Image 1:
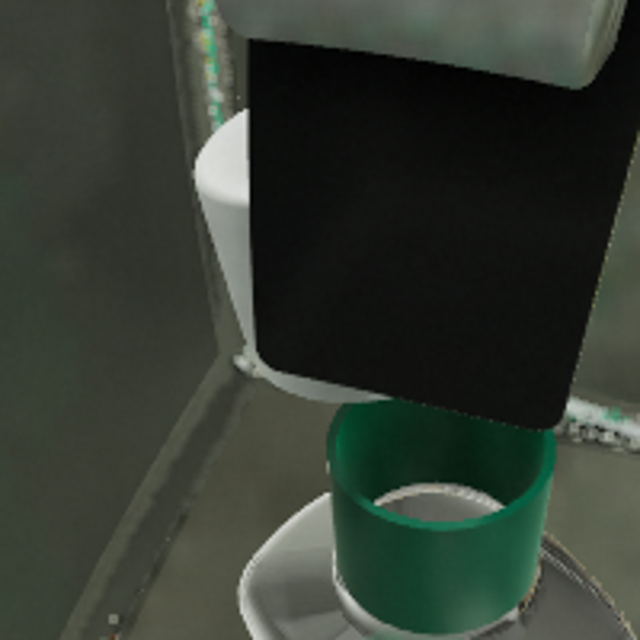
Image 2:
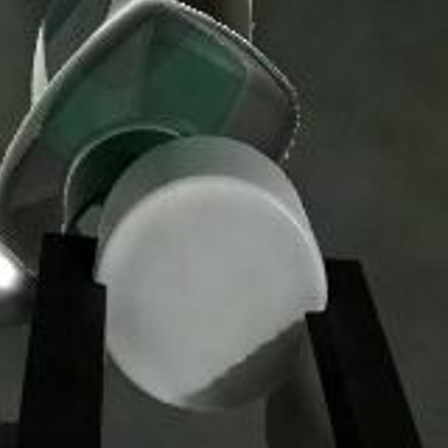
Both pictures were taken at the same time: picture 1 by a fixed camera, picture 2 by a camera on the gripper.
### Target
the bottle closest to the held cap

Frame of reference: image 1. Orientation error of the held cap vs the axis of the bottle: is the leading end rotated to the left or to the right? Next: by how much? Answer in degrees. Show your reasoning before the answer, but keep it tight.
Leading end at [380, 311]
10 mm back along its center line: [359, 214]
If it were straight, that would be at [380, 213]
The difference has a component of 21.1 px to the left
At about 12.59 px/mm, that's 21.1 / 12.59 = 1.7 mm
Its back end leans asin(1.7 / 10) = 10° that way, so its leading end points to the right
=> Right, 10 degrees
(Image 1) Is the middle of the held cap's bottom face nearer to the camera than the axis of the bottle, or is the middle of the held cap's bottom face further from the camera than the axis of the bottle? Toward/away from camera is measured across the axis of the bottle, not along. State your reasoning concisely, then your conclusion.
Image 1: leading end at [380, 311], bottle at [441, 440]
Image 2: leading end at [203, 240], bottle at [144, 260]
Let g be the gap along the axis, d the offset away from image 1's camera, and s the offset to the right in image 1
s ≈ -5.5 mm
In image 1 it looks 11.0 mm out along the axis: 0.7 g + 0.71 d + 0.03 s = 11.0
In image 2 it looks 6.6 mm across the axis (right is positive): 0.99 d + 0.14 s = 6.6
Solving: g = 8.4 mm, d = 7.4 mm
=> Further
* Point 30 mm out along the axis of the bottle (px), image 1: [460, 126]
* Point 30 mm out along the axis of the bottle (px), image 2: [146, 408]
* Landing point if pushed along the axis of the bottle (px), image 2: [199, 207]
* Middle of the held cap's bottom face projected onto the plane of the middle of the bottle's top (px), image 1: [381, 384]
